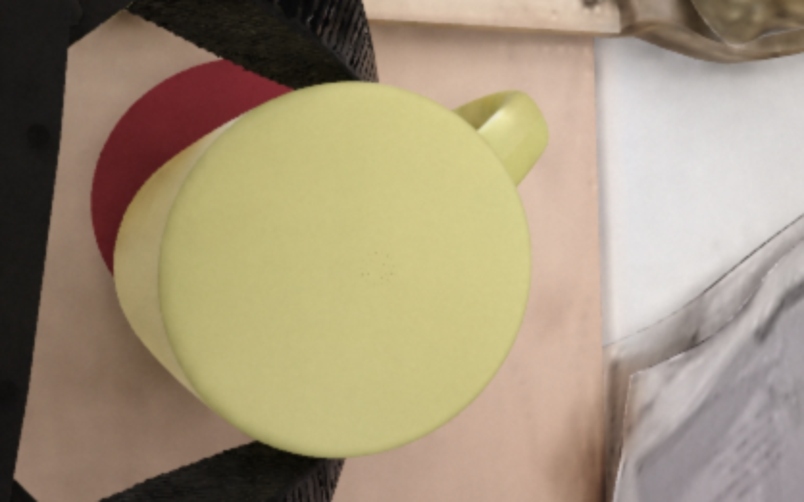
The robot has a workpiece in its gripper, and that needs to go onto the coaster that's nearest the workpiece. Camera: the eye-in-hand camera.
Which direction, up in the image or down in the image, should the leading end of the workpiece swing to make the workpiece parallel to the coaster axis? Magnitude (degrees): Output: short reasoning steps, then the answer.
Leading end at (264, 258)
50 mm back along its center line: (312, 264)
If it were straight, that would be at (305, 287)
The difference has a component of 21.6 px up in the image
At about 3.82 px/mm, that's 21.6 / 3.82 = 5.7 mm
Its tail end leans asin(5.7 / 50) = 7° that way, so its leading end points down in the image
=> 7 degrees up

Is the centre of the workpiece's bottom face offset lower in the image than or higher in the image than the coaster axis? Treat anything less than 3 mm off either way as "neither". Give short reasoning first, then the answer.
Leading end at (264, 258), coaster at (265, 202)
Gap along the axis ≈ 7.4 mm
Pushed straight on, it lands at (259, 255)
Its miss has a component of 51.6 px down in the image
Scale that way ≈ 3.1 px/mm
Offset = 51.6 / 3.1 = 16.6 mm
=> lower

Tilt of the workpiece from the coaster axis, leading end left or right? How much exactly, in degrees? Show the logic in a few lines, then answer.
Leading end at (264, 258)
50 mm back along its center line: (312, 264)
If it were straight, that would be at (305, 287)
The difference has a component of 8.6 px right
At about 4.08 px/mm, that's 8.6 / 4.08 = 2.1 mm
Its tail end leans asin(2.1 / 50) = 2° that way, so its leading end points left
=> 2 degrees left

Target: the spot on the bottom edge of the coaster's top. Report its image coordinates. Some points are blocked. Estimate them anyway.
(272, 344)

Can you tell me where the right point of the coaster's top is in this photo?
(406, 194)

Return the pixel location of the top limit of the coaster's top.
(258, 55)

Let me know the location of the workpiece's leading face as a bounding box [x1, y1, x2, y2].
[113, 133, 386, 385]

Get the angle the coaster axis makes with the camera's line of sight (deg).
12

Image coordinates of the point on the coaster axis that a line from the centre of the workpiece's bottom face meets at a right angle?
(270, 205)
